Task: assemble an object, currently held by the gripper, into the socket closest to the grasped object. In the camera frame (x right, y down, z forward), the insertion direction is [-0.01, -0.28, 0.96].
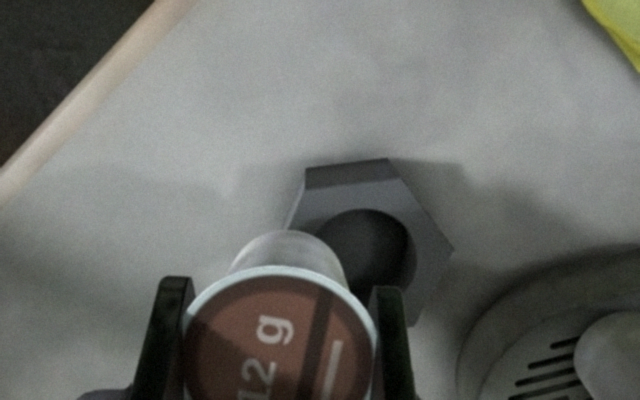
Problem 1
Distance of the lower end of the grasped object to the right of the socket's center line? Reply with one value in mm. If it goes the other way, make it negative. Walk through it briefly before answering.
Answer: Leading end at (287, 282), socket at (361, 261)
Gap along the axis ≈ 18.4 mm
Pushed straight in, it lands at (290, 259)
Its miss has a component of 71.5 px to the left
Scale that way ≈ 2.82 px/mm
Offset = 71.5 / 2.82 = 25.4 mm
=> -25.4

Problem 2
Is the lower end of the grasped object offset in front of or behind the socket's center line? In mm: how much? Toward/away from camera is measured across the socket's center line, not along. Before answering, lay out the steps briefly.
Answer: Leading end at (287, 282), socket at (361, 261)
Gap along the axis ≈ 18.4 mm
Pushed straight in, it lands at (290, 259)
Its miss has a component of 6.7 px toward the viewer
Scale that way ≈ 2.61 px/mm
Offset = 6.7 / 2.61 = 2.6 mm
=> In front, 2.6 mm

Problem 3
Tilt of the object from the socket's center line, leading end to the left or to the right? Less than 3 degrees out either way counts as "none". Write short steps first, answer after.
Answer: Leading end at (287, 282)
30 mm back along its center line: (281, 330)
If it were straight, that would be at (281, 332)
The difference has a component of 0.1 px to the left
At about 3.83 px/mm, that's 0.1 / 3.83 = 0.0 mm
Its back end leans asin(0.0 / 30) = 0° that way
=> none

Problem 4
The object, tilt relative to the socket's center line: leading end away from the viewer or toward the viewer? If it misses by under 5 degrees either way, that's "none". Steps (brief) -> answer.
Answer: If it were straight, the object would be seen about 26° from end-on
It's seen about 24° from end-on
Its back end leans 26 - 24 = 2° toward the viewer, so its leading end points away from the viewer
=> none
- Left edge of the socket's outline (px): (306, 265)
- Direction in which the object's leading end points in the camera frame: [-0.01, -0.25, 0.97]
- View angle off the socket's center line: 24 degrees
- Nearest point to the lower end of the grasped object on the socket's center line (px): (367, 284)
